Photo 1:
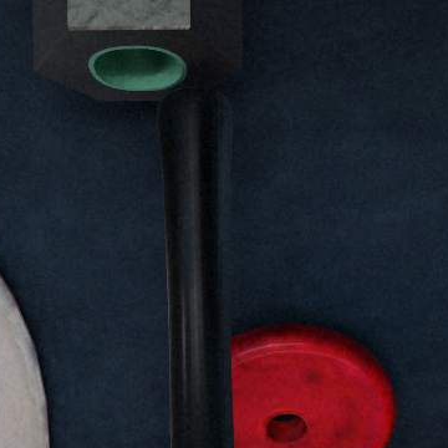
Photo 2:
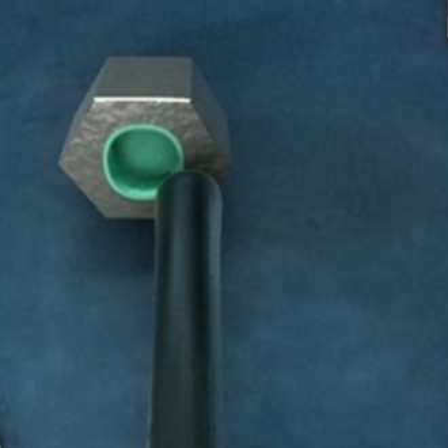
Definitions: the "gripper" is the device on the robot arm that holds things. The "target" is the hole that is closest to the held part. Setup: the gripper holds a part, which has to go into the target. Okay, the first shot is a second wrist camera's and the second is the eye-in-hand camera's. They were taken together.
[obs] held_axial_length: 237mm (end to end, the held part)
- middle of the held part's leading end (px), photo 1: (194, 98)
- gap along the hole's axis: 4.3 mm
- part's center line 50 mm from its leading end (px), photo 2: (186, 327)
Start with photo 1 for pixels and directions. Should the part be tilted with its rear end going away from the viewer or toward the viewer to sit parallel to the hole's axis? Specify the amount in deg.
toward, 2 deg
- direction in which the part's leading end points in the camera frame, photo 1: [-0.02, -1.00, 0.00]
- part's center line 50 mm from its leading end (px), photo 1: (198, 285)
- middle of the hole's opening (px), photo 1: (138, 70)
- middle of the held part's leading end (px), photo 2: (188, 195)
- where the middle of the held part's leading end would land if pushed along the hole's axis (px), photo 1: (194, 82)
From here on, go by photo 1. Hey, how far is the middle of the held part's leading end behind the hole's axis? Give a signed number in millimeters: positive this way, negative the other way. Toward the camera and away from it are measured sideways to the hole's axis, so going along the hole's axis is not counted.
8.2
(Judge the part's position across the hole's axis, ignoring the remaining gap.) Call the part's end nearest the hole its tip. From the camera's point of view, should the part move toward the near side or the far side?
Toward the near side.
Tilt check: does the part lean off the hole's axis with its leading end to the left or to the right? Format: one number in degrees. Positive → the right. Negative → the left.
0
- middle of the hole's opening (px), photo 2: (143, 164)
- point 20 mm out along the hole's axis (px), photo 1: (139, 148)
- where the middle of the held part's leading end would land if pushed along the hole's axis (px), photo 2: (188, 187)
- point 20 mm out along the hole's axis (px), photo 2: (137, 205)
